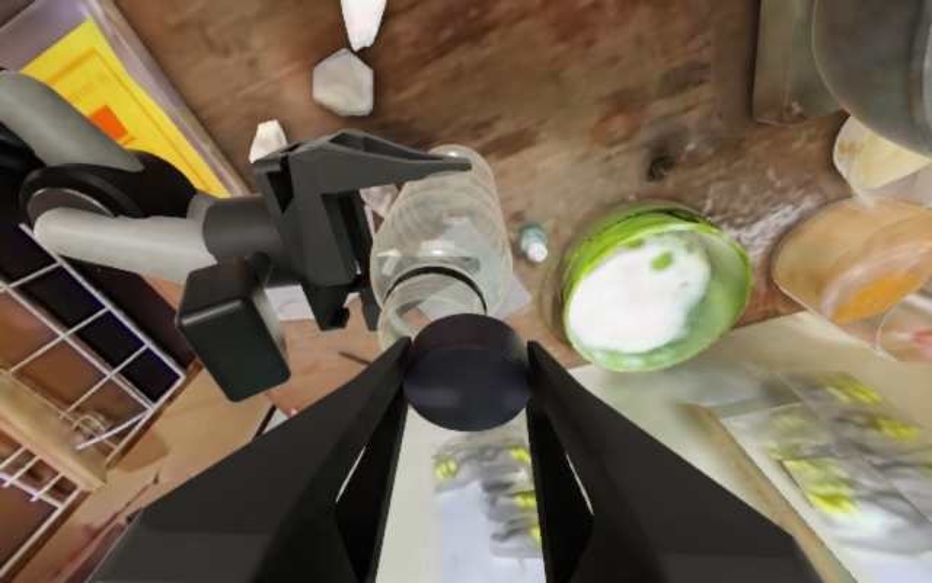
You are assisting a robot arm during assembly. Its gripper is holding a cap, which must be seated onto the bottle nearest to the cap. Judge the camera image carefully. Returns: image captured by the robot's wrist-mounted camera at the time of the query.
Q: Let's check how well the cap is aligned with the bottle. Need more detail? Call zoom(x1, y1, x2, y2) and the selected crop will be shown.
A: zoom(340, 190, 650, 500)
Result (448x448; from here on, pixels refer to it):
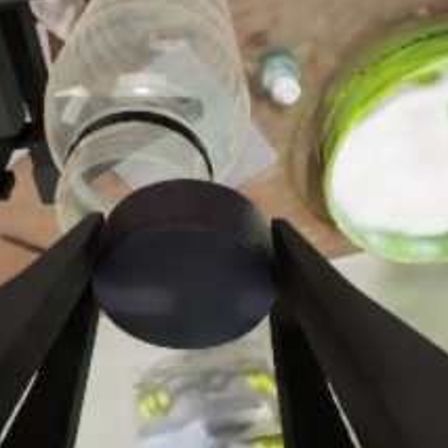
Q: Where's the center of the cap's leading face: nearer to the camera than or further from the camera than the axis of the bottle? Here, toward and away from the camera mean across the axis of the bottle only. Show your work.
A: Leading end at (186,246), bottle at (133,217)
Gap along the axis ≈ 6.2 mm
Pushed straight on, it lands at (186,228)
Its miss has a component of 6.9 px further from the camera
Scale that way ≈ 3.21 px/mm
Offset = 6.9 / 3.21 = 2.1 mm
Answer: further
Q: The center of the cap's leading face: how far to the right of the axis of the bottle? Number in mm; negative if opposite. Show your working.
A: Leading end at (186,246), bottle at (133,217)
Gap along the axis ≈ 6.2 mm
Pushed straight on, it lands at (186,228)
Its miss has a component of 53.8 px to the right
Scale that way ≈ 4.23 px/mm
Offset = 53.8 / 4.23 = 12.7 mm
Answer: +12.7
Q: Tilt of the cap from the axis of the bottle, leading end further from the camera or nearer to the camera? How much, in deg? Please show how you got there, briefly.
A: Leading end at (186,246)
10 mm back along its center line: (185,280)
If it were straight, that would be at (185,280)
The difference has a component of 0.2 px further from the camera
At about 3.32 px/mm, that's 0.2 / 3.32 = 0.1 mm
Its rear end leans asin(0.1 / 10) = 1° that way, so its leading end points nearer to the camera
Answer: nearer, 1 deg
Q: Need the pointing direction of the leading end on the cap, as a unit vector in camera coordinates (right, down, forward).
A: [0.02, -0.54, 0.84]
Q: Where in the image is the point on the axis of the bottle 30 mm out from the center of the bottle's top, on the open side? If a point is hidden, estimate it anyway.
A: (117,324)
